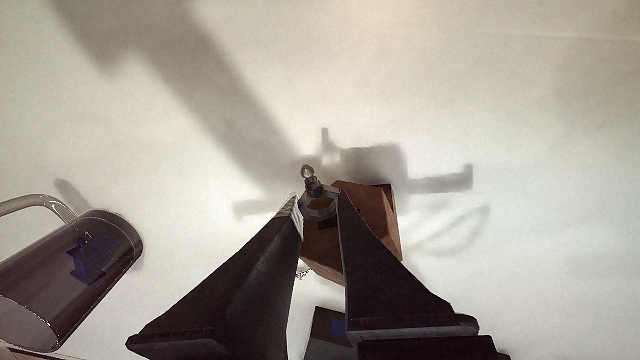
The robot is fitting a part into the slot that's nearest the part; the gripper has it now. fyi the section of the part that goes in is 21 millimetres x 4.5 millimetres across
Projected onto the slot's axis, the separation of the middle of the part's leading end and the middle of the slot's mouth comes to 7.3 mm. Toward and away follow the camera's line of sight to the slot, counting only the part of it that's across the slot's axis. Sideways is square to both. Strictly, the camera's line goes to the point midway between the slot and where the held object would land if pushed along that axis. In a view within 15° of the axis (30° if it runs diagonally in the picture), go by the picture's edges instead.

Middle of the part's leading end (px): (325, 215)
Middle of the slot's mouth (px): (338, 219)
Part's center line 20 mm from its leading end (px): (315, 191)
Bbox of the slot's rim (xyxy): [317, 208, 361, 230]
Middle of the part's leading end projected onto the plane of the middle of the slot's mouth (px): (331, 223)

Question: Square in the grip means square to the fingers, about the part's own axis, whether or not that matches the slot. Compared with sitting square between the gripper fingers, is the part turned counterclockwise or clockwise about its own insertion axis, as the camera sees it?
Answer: Counterclockwise

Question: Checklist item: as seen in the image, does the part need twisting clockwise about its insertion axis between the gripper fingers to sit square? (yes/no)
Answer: Yes

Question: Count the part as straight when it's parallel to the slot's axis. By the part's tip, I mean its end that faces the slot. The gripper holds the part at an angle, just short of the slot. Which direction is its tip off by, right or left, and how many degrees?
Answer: Left, 9.0 degrees

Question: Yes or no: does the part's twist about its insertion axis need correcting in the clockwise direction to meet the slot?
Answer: Yes
